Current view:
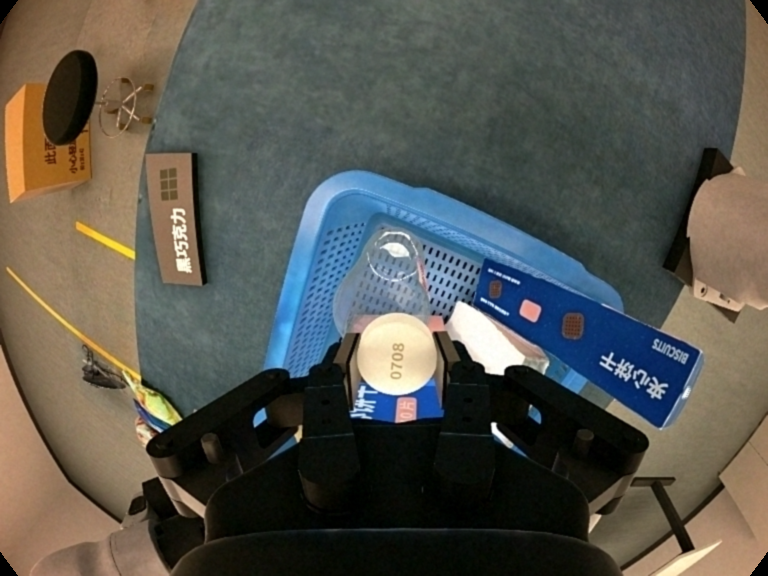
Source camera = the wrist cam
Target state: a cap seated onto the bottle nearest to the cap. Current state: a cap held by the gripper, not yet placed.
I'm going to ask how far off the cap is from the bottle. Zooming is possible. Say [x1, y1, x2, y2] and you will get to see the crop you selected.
[330, 260, 510, 440]
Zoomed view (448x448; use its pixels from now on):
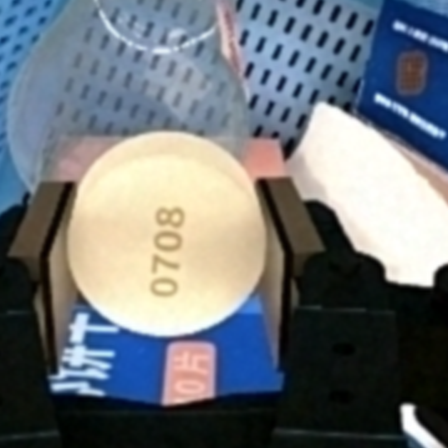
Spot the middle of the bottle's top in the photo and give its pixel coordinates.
[109, 200]
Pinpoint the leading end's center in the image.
[166, 216]
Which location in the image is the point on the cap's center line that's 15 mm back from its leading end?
[167, 249]
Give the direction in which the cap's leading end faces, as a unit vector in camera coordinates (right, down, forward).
[0.03, -0.23, 0.97]
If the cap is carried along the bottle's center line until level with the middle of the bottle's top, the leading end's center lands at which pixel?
[168, 203]
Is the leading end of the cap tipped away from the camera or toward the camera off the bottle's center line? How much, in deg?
away, 8°
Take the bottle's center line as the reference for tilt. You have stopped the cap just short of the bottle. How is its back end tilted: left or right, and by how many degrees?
Right, 3°
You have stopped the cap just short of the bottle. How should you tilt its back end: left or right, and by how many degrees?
Left, 3°
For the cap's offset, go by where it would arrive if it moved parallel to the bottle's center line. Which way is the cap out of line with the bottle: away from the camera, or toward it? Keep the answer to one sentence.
It is out of line toward the camera.
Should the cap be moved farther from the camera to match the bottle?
Yes
